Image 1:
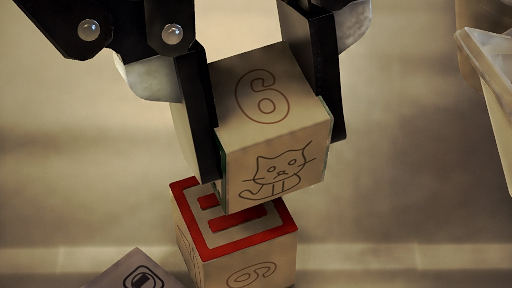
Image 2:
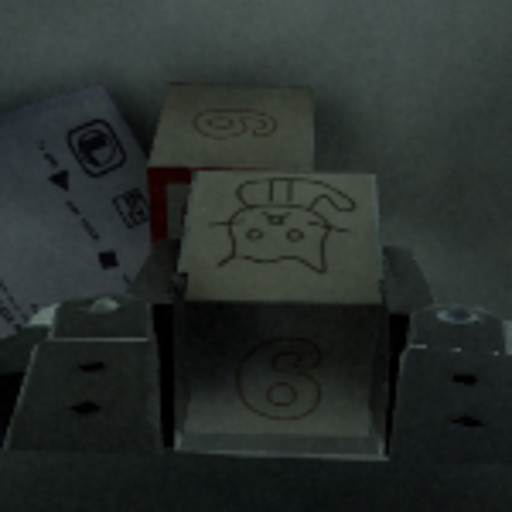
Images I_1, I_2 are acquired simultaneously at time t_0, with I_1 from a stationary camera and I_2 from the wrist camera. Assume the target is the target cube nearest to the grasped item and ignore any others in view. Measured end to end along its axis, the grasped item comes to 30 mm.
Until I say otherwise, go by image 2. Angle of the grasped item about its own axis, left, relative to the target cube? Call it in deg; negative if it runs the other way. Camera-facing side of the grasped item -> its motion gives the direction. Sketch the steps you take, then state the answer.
Across its leading end, its midline runs from (196, 237) to (371, 240)
Matched to the target cube, that would run from (196, 236) to (371, 241)
So it's rolled about 1° left
Answer: 1

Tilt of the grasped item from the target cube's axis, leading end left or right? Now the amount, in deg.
left, 1°

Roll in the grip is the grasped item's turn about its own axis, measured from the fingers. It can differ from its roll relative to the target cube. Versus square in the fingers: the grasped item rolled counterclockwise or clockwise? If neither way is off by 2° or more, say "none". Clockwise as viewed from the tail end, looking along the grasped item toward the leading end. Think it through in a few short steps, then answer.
Across its leading end, its midline runs from (196, 237) to (371, 240)
Square in the fingers, that would run from (196, 236) to (371, 241)
So it's rolled about 1° counterclockwise
Answer: none

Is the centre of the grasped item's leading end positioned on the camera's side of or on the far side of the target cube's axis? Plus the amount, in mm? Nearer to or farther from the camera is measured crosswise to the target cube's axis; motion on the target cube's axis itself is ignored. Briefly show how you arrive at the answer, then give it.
Image 2: leading end at (283, 238), target cube at (229, 238)
Image 1: leading end at (254, 158), target cube at (232, 205)
Let g be the gap along the axis, d the offset away from image 2's camera, and s the offset to the right in image 2
s ≈ 9.5 mm
In image 2 it looks -0.9 mm out along the axis: 0.6 g + 0.8 d - 0.03 s = -0.9
In image 1 it looks 13.1 mm out along the axis: 0.58 g - 0.78 d + 0.22 s = 13.1
Solving: g = 8.9 mm, d = -7.5 mm
Answer: camera's side, 7.5 mm

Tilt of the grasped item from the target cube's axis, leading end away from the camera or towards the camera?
towards

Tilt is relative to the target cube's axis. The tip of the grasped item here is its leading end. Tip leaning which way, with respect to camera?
Toward the camera.
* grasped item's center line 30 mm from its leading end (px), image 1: (258, 93)
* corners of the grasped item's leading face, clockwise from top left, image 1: (187, 135), (281, 105), (323, 182), (225, 216)
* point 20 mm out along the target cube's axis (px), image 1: (230, 162)
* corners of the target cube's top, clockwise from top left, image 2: (145, 166), (313, 172), (306, 303), (153, 298)
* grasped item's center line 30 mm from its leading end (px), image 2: (278, 373)
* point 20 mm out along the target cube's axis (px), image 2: (221, 310)
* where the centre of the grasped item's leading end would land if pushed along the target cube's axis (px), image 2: (285, 208)
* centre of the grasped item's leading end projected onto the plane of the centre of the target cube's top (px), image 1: (255, 177)
